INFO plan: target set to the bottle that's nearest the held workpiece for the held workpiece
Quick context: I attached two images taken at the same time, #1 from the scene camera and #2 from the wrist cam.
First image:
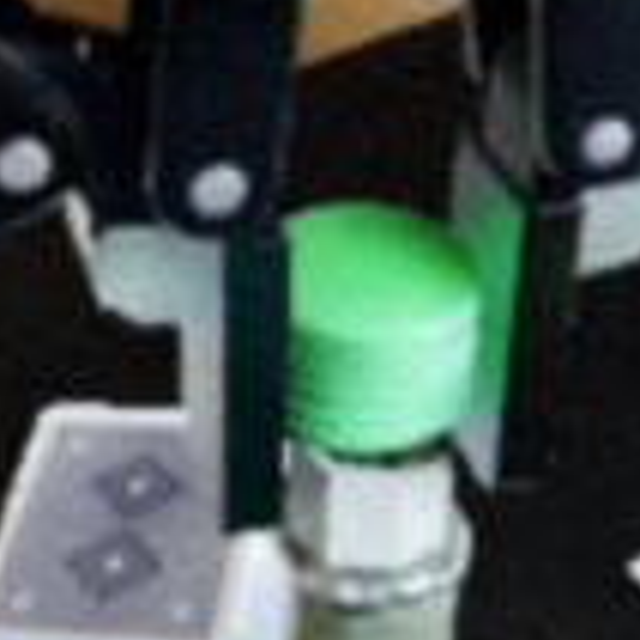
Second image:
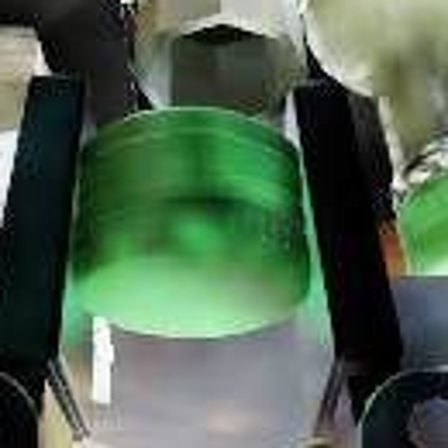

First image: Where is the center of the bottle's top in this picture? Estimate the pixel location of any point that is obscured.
(373, 425)
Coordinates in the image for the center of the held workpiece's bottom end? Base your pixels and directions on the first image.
(355, 386)
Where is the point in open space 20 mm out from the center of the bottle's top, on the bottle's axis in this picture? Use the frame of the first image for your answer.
(381, 281)
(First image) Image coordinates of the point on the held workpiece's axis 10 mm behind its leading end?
(360, 315)
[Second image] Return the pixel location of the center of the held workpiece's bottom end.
(189, 163)
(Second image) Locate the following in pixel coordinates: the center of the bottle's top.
(221, 76)
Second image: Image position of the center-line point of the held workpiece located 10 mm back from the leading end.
(190, 240)
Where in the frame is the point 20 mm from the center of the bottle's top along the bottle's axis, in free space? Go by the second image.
(228, 217)
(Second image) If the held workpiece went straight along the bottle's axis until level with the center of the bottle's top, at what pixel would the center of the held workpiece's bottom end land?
(188, 102)
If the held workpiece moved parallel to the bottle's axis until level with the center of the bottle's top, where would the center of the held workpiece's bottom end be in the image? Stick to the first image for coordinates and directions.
(352, 453)
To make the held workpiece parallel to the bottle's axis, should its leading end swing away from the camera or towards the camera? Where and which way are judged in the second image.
Away
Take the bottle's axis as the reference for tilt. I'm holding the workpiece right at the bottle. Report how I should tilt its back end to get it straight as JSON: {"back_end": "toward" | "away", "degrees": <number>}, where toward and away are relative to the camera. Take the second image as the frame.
{"back_end": "toward", "degrees": 5.1}
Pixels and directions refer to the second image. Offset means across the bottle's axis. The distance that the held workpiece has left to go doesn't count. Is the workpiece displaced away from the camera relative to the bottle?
Yes
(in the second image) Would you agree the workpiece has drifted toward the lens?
No
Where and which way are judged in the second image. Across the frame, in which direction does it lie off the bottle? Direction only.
left
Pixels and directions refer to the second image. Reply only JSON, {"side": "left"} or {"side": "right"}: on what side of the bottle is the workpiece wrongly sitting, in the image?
{"side": "left"}
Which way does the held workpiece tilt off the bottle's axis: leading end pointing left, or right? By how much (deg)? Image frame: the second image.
0.2 degrees right
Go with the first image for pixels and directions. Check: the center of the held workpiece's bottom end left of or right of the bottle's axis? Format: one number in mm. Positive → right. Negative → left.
-2.4
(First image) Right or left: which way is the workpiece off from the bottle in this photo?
It's off to the left.
